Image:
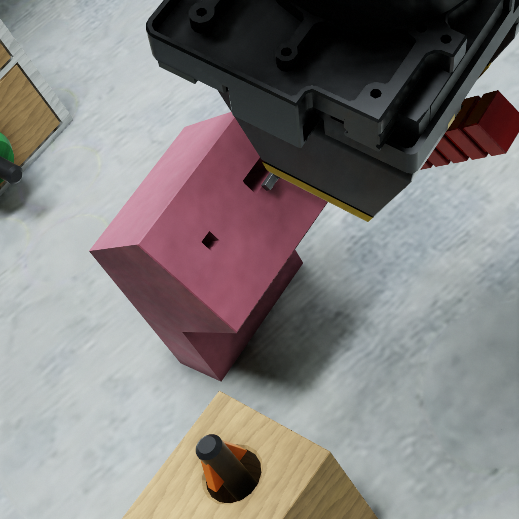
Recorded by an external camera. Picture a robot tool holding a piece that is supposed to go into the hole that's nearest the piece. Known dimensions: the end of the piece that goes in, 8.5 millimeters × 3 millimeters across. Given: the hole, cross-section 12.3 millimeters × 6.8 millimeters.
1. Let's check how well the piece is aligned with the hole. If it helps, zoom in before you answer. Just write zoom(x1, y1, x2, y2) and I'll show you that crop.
zoom(210, 140, 310, 240)
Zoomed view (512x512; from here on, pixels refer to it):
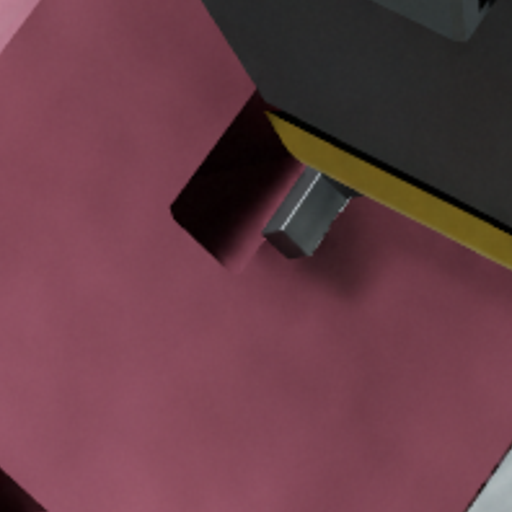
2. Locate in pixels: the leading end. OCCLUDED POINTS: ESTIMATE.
(306, 200)
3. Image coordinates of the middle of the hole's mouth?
(251, 176)
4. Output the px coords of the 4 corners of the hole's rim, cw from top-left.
(266, 75), (335, 142), (236, 278), (165, 211)
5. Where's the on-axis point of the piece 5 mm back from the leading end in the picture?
(342, 192)
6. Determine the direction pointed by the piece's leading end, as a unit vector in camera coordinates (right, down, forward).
[-0.48, 0.05, 0.87]
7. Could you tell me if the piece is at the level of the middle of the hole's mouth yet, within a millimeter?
yes
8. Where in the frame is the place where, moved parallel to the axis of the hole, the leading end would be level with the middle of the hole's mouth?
(303, 201)
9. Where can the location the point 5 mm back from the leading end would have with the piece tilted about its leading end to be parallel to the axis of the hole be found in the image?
(342, 193)
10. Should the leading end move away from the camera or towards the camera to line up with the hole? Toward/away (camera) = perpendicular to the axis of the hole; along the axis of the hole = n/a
towards
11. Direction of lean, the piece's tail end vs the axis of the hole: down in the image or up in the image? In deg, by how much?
0.4° up
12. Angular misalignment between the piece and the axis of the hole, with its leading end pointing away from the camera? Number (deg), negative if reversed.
-0.5
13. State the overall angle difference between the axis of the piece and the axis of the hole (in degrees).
0.6
